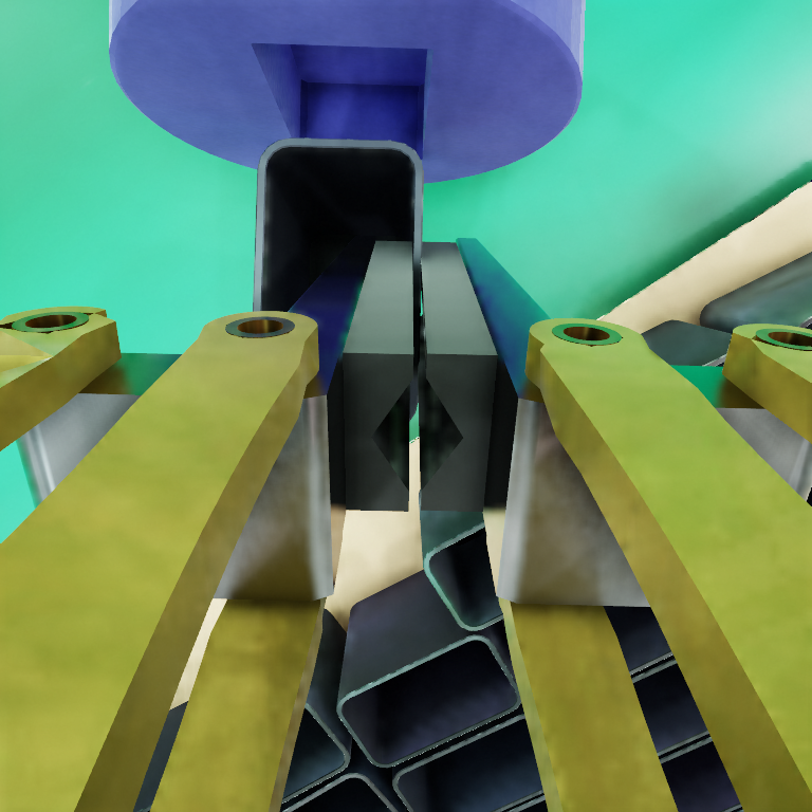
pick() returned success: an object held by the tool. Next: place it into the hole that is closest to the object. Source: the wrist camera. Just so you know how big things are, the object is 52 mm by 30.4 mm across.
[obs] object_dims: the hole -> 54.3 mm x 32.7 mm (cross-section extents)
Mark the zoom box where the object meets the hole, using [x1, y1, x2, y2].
[160, 0, 520, 360]
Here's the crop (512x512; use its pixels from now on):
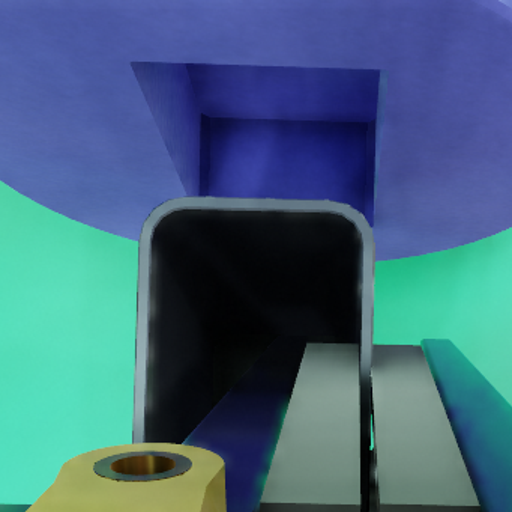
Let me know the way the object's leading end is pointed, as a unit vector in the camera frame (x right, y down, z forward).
[0.02, -1.00, 0.03]
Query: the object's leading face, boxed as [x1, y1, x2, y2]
[156, 193, 359, 329]
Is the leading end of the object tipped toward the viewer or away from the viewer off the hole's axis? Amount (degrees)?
Away, 4°
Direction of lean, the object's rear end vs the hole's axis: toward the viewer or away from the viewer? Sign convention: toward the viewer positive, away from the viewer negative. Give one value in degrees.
4
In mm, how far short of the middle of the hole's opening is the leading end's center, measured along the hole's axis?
17.2 mm
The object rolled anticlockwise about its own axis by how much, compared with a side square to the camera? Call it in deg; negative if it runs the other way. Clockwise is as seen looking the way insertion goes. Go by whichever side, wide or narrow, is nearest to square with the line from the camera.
5
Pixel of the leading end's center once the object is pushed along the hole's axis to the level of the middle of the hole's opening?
(277, 164)
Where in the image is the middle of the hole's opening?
(275, 162)
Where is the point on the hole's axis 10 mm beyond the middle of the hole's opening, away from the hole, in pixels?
(273, 227)
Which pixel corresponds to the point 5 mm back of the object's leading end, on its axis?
(273, 306)
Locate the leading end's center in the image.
(274, 274)
